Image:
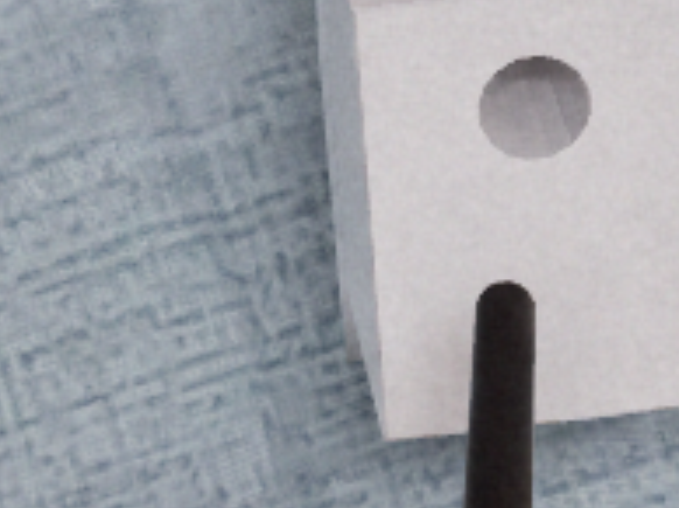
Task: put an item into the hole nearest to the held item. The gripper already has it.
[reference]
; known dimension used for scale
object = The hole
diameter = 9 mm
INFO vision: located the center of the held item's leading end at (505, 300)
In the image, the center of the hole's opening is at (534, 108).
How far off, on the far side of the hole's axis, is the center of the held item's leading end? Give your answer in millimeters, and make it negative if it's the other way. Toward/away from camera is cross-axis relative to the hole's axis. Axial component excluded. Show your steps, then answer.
Leading end at (505, 300), hole at (534, 108)
Gap along the axis ≈ 27.7 mm
Pushed straight in, it lands at (457, 141)
Its miss has a component of 8.1 px away from the camera
Scale that way ≈ 11.23 px/mm
Offset = 8.1 / 11.23 = 0.7 mm
So: +0.7

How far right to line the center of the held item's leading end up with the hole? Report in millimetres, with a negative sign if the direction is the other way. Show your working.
Leading end at (505, 300), hole at (534, 108)
Gap along the axis ≈ 27.7 mm
Pushed straight in, it lands at (457, 141)
Its miss has a component of 83.3 px left
Scale that way ≈ 12.53 px/mm
Offset = 83.3 / 12.53 = 6.6 mm
So: +6.6

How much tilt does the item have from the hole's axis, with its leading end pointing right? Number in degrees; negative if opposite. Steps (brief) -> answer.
Leading end at (505, 300)
20 mm back along its center line: (499, 463)
If it were straight, that would be at (544, 428)
The difference has a component of 54.1 px left
At about 13.93 px/mm, that's 54.1 / 13.93 = 3.9 mm
Its back end leans asin(3.9 / 20) = 11° that way, so its leading end points right
So: +11

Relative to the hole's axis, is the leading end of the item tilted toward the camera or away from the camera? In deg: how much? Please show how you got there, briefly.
Leading end at (505, 300)
20 mm back along its center line: (499, 463)
If it were straight, that would be at (544, 428)
The difference has a component of 23.3 px away from the camera
At about 12.05 px/mm, that's 23.3 / 12.05 = 1.9 mm
Its back end leans asin(1.9 / 20) = 5° that way, so its leading end points toward the camera
So: Toward, 5°
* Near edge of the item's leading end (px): (497, 276)
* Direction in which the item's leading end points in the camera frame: [0.04, -0.62, 0.79]
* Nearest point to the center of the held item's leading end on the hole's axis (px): (587, 264)
